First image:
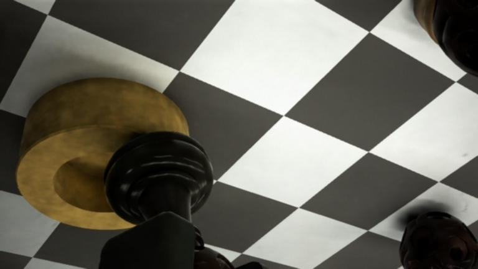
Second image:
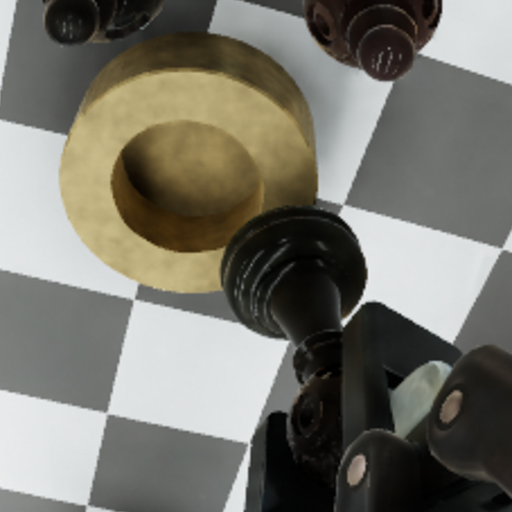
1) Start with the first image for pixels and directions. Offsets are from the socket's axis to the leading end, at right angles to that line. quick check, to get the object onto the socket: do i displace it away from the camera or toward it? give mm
away from the camera, 18 mm

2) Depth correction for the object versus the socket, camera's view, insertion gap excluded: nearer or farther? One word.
farther

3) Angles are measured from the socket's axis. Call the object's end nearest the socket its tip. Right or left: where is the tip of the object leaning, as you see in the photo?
left

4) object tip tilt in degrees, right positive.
-7.2

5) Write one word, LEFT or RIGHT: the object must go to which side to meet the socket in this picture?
LEFT

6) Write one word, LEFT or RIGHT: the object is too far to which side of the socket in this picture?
RIGHT

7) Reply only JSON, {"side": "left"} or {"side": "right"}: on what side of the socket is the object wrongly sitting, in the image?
{"side": "right"}

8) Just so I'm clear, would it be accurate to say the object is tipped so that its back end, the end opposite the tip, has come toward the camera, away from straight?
Yes
